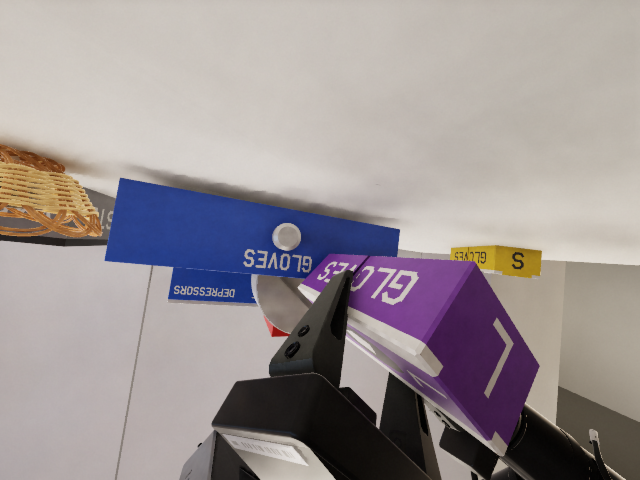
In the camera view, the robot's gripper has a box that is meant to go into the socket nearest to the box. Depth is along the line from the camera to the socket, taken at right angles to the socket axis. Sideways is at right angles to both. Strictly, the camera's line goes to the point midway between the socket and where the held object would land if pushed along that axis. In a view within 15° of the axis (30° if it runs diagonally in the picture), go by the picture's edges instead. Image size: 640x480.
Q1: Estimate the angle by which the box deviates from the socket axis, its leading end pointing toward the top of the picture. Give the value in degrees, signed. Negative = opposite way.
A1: -1
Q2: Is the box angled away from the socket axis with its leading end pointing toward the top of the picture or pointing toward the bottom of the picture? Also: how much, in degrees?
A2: 1° down
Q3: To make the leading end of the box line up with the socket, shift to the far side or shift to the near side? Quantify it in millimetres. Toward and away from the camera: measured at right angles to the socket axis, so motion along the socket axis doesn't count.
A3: 1.1 mm to the near side
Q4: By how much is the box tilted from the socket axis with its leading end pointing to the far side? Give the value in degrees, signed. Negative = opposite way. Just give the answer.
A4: +3
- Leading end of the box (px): [336, 294]
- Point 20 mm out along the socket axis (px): [316, 285]
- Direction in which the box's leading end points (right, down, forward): [-0.40, 0.04, 0.92]
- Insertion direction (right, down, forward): [-0.43, 0.00, 0.90]
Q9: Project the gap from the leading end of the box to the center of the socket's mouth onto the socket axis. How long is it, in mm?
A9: Can't tell exactly from this far: probably 46 to 73 mm. A closer look would settle it.
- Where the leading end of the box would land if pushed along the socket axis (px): [310, 282]
